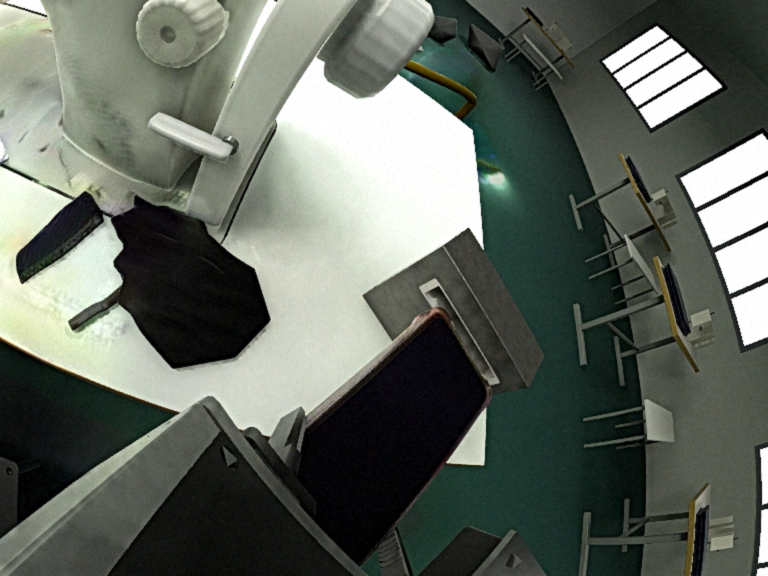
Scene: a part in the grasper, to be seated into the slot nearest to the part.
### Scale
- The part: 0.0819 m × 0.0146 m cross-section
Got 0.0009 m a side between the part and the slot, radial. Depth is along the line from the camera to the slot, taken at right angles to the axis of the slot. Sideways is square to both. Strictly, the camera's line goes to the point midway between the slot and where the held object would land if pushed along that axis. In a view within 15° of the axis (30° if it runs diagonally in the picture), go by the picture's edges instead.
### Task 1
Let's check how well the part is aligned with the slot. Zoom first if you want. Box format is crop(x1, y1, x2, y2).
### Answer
crop(220, 190, 570, 540)
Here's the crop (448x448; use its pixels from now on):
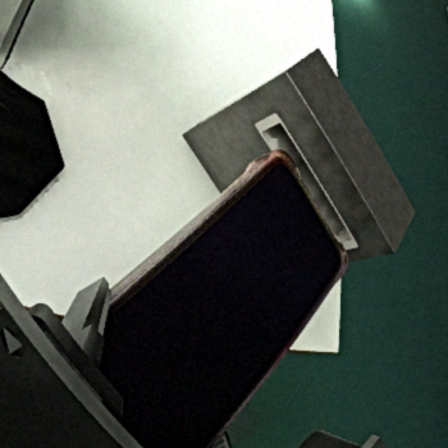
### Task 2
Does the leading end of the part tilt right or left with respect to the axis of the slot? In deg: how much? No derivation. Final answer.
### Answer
0°
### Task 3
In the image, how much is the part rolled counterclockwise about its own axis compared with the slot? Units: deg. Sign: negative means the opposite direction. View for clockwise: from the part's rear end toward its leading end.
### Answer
-1
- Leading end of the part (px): (310, 206)
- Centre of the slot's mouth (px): (308, 186)
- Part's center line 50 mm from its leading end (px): (264, 262)
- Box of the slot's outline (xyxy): [261, 122, 353, 244]
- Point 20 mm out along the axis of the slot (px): (292, 205)
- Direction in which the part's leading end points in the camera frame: [0.60, -0.42, 0.67]
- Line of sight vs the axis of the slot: 43°
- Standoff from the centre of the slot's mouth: 14 mm
